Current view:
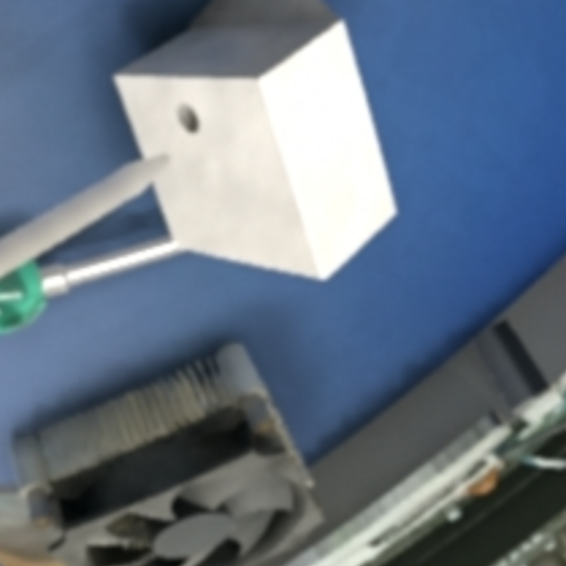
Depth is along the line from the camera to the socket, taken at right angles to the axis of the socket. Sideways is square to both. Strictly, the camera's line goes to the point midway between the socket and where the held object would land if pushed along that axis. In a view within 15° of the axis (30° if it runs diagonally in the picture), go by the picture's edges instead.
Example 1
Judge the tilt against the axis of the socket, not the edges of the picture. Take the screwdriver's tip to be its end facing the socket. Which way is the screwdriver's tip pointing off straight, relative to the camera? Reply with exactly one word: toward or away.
away

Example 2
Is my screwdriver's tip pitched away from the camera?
Yes.

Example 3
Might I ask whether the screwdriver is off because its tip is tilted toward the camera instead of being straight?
No

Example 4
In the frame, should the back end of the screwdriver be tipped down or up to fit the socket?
down

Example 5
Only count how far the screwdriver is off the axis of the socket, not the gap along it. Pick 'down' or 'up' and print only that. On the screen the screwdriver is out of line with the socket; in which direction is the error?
down
